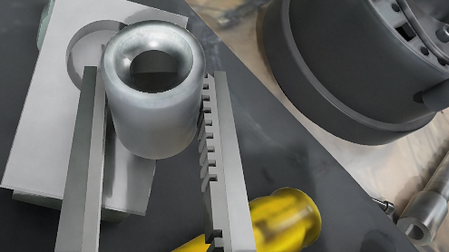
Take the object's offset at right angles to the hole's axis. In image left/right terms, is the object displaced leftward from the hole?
No

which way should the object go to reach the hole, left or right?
left

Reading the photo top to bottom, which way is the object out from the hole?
Toward the bottom

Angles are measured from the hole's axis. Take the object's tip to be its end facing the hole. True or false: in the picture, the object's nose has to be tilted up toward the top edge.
True

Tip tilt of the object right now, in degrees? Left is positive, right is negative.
-9°

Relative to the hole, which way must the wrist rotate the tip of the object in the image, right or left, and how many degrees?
Left, 9 degrees
